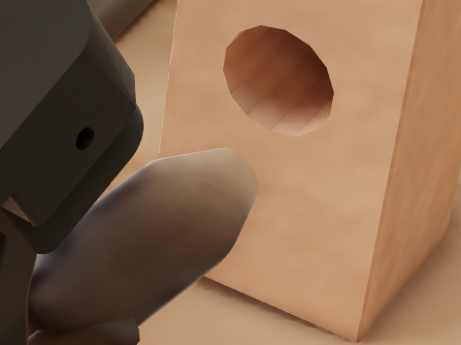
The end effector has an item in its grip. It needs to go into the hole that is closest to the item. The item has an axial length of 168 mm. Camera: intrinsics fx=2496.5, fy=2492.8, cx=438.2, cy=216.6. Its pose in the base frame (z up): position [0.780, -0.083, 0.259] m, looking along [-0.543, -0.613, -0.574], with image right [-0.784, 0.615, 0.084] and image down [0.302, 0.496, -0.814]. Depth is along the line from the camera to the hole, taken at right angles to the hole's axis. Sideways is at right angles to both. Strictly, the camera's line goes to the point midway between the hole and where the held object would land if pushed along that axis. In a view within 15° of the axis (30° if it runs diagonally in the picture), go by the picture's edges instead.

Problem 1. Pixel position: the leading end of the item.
(236, 172)

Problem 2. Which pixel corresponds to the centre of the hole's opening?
(278, 81)

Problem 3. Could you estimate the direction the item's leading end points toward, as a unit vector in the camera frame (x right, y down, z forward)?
[0.63, -0.54, 0.55]

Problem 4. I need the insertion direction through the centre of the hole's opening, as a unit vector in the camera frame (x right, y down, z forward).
[0.42, -0.49, 0.76]

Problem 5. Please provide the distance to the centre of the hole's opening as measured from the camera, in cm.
39.8 cm

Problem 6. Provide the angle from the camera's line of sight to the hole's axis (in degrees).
41°

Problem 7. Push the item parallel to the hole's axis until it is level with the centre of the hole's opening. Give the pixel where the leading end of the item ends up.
(328, 80)

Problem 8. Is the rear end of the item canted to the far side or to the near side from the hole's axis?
Far side

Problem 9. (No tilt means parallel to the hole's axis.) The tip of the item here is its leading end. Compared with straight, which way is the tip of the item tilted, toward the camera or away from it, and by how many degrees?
Toward the camera, 17°

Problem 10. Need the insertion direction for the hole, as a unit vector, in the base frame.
[-0.89, -0.46, 0.00]

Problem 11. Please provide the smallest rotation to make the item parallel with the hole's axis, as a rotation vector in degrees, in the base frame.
[5, -9, 14]

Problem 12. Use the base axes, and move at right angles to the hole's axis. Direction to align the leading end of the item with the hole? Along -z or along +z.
-z

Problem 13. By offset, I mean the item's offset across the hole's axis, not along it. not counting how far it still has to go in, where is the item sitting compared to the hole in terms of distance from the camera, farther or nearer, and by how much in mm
nearer, 7 mm

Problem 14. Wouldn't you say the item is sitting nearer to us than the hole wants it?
Yes

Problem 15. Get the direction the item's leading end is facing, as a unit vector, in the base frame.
[-0.96, -0.22, 0.18]
